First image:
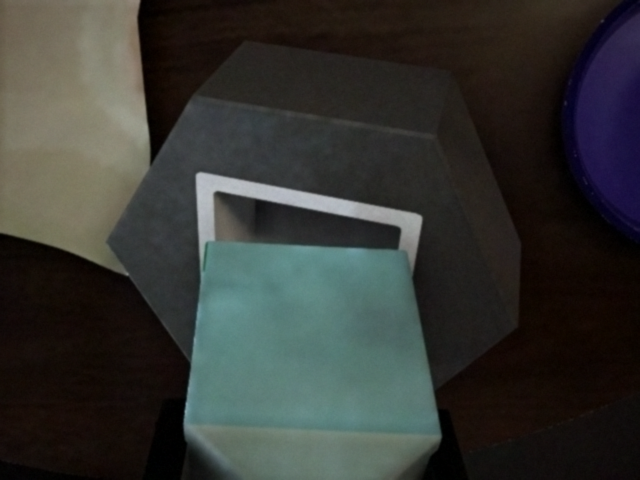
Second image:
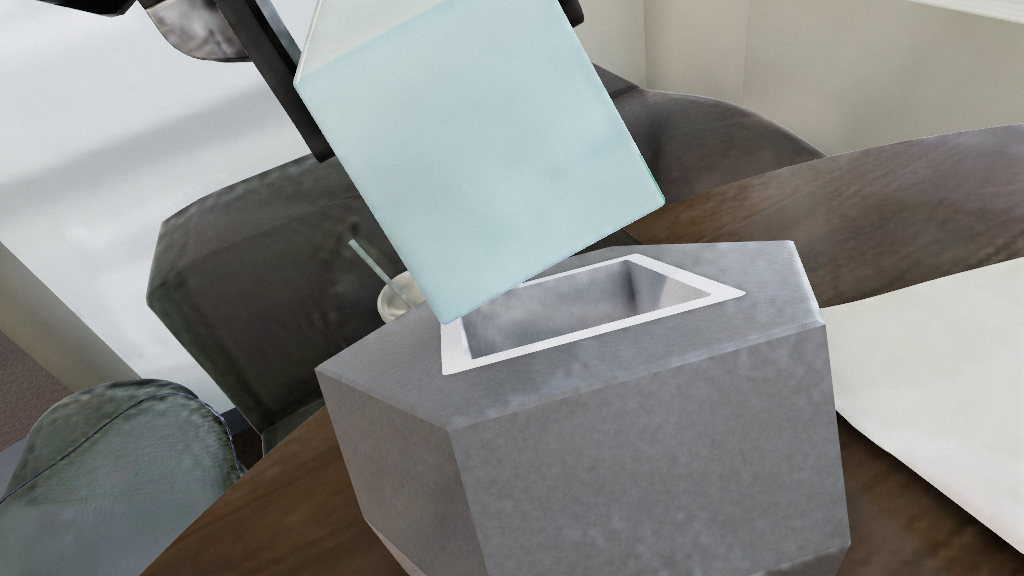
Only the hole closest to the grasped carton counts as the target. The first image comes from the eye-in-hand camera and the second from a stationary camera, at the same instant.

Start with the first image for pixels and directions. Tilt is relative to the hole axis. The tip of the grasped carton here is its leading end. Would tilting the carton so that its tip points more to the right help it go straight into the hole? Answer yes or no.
yes

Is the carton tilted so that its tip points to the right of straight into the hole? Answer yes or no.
no

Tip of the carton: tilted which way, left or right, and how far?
17.0° to the left

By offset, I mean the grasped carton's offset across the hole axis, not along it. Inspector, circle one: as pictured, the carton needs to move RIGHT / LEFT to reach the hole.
Left

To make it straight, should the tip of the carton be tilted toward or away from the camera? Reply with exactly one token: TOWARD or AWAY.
AWAY
